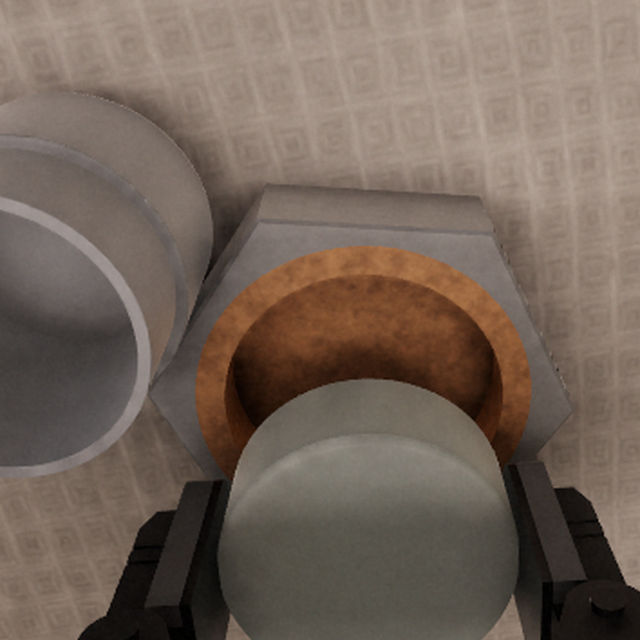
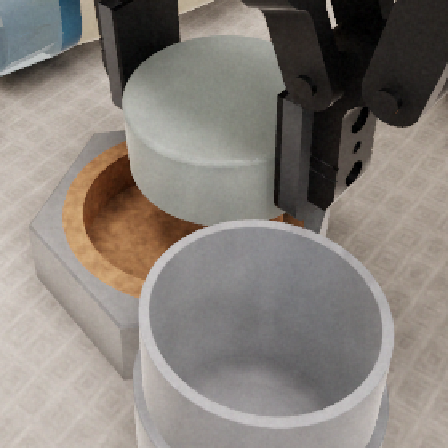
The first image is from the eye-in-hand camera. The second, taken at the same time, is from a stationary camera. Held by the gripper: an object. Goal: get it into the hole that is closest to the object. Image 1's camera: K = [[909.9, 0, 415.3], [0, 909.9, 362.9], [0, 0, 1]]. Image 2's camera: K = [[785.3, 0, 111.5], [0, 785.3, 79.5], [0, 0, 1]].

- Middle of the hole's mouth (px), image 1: x=365, y=403
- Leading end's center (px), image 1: x=368, y=499
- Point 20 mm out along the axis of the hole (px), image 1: x=366, y=462
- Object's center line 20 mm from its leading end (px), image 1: x=370, y=563
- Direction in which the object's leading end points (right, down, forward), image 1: [-0.06, -0.41, 0.91]
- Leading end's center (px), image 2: x=224, y=154
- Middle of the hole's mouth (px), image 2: x=181, y=207
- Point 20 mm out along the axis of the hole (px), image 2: x=180, y=150
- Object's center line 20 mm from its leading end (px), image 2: x=222, y=98
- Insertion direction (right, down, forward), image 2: [0.06, 0.81, 0.58]
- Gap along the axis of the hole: 8 mm
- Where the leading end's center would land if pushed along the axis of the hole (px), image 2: x=223, y=177
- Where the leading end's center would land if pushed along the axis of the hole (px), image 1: x=368, y=474

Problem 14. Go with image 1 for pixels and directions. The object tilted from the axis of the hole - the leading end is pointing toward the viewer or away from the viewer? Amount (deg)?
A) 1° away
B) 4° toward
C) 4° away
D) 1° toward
C

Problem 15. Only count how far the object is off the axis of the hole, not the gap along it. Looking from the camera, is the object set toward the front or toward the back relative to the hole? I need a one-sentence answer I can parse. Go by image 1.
It is set toward the back.

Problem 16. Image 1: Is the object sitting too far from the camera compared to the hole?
Yes

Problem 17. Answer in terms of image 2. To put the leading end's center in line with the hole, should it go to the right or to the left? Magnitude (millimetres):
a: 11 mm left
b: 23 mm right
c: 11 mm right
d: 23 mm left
a
